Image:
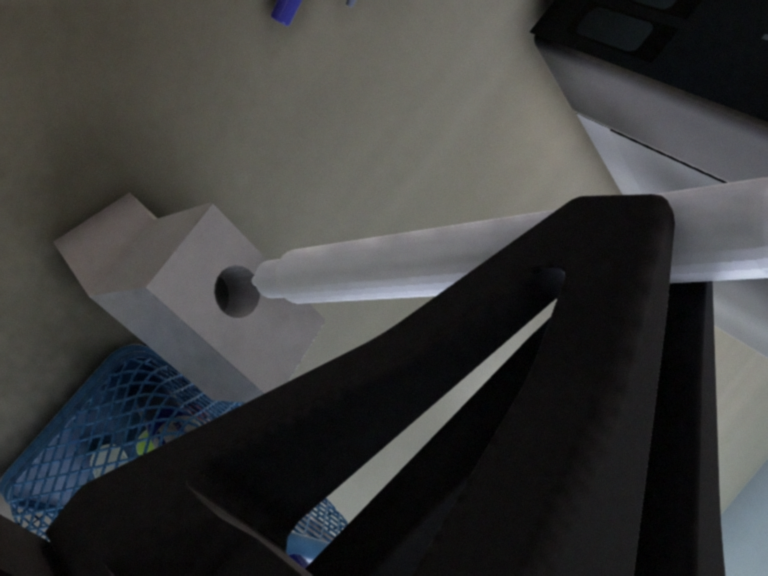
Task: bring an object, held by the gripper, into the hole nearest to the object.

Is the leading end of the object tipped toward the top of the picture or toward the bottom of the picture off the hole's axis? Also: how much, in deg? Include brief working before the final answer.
Leading end at (254, 281)
50 mm back along its center line: (399, 266)
If it were straight, that would be at (406, 259)
The difference has a component of 5.6 px toward the bottom of the picture
At about 5.44 px/mm, that's 5.6 / 5.44 = 1.0 mm
Its rear end leans asin(1.0 / 50) = 1° that way, so its leading end points toward the top of the picture
Answer: Up, 1°
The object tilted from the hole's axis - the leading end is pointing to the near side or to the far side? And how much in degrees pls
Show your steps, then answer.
Leading end at (254, 281)
50 mm back along its center line: (399, 266)
If it were straight, that would be at (406, 259)
The difference has a component of 7.8 px to the near side
At about 3.79 px/mm, that's 7.8 / 3.79 = 2.1 mm
Its rear end leans asin(2.1 / 50) = 2° that way, so its leading end points to the far side
Answer: Far side, 2°
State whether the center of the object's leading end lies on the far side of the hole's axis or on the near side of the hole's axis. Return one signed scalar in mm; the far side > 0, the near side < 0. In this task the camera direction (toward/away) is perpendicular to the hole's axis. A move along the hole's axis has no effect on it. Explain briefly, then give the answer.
Leading end at (254, 281), hole at (237, 291)
Gap along the axis ≈ 13.2 mm
Pushed straight in, it lands at (224, 285)
Its miss has a component of 12.5 px to the near side
Scale that way ≈ 3.46 px/mm
Offset = 12.5 / 3.46 = 3.6 mm
Answer: -3.6
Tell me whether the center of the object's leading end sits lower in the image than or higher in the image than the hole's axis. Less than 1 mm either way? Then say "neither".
Higher
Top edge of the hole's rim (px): (233, 265)
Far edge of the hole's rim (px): (259, 288)
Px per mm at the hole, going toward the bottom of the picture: 4.0
